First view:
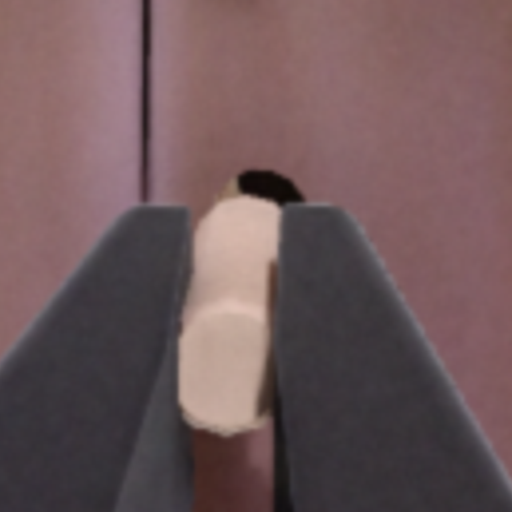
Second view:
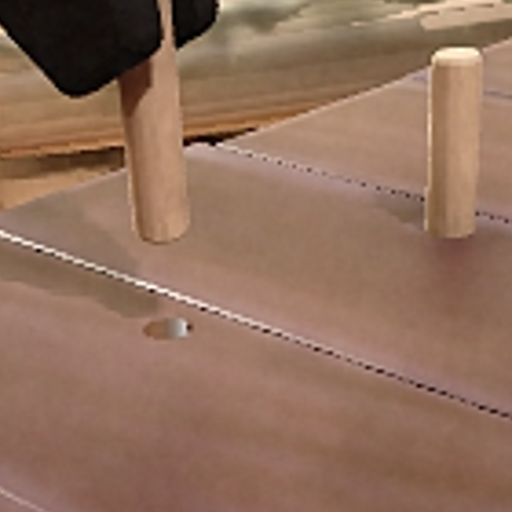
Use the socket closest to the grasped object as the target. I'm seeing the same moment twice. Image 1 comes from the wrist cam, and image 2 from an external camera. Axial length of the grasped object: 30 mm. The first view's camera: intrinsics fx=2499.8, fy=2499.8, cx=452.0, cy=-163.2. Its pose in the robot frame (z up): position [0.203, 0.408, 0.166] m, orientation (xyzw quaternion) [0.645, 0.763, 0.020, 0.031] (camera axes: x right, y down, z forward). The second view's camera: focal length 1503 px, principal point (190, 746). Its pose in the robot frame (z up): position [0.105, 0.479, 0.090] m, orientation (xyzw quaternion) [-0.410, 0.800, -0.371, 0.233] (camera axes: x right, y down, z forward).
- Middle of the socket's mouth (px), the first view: (259, 217)
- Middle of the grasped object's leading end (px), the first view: (246, 247)
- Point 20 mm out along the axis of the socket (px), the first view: (219, 308)
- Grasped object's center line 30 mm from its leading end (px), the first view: (227, 369)
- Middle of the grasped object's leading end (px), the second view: (162, 232)
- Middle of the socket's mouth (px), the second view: (167, 328)
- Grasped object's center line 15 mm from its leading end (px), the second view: (148, 81)
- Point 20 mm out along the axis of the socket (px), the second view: (151, 133)
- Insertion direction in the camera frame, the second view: [0.07, 0.79, 0.62]
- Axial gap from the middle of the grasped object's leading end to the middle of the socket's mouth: 10.5 mm
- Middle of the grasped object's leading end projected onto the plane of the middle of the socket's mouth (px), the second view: (170, 331)
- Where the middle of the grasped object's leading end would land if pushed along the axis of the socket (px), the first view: (265, 204)

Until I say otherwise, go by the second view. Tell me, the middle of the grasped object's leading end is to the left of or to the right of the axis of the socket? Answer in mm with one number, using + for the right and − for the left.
0.2

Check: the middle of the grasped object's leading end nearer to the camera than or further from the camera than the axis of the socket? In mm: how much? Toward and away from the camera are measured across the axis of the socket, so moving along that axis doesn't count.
Nearer, 0.8 mm

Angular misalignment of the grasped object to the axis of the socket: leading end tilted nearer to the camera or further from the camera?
Further

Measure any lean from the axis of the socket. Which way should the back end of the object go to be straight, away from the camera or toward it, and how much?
Away from the camera, 6 degrees.

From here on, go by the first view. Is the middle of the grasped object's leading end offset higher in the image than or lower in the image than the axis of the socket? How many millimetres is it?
Higher, 0.7 mm

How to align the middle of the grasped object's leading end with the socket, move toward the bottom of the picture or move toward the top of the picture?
Down
